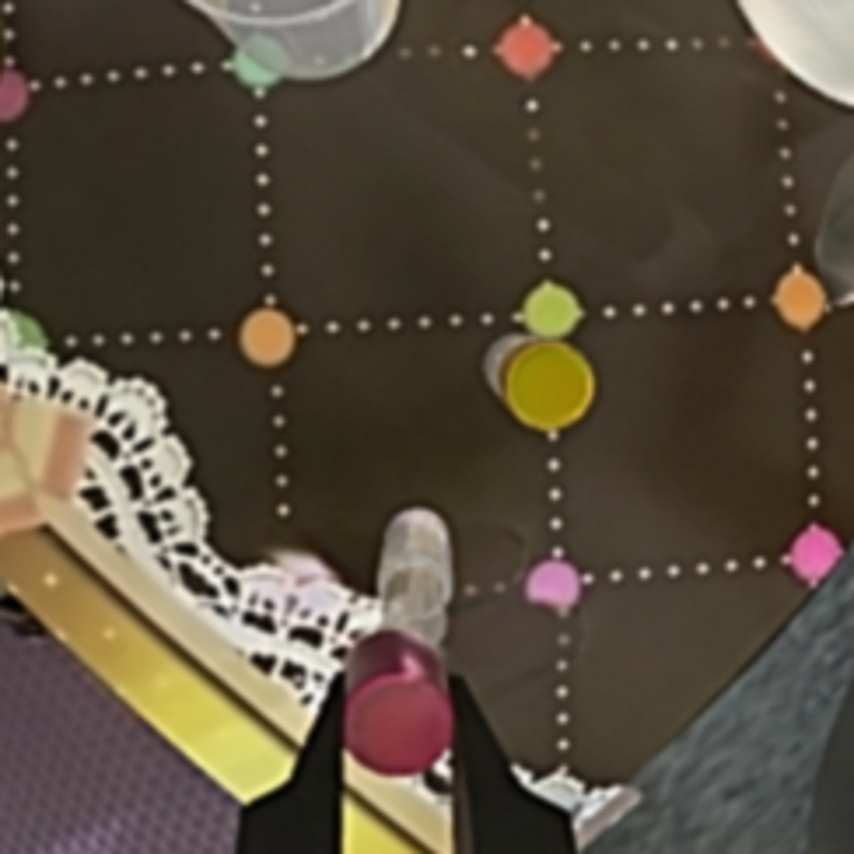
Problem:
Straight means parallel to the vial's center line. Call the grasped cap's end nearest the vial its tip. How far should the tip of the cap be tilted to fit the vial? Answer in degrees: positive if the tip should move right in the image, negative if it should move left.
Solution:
+4°

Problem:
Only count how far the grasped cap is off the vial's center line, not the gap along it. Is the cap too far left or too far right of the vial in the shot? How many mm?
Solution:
Left, 3.3 mm
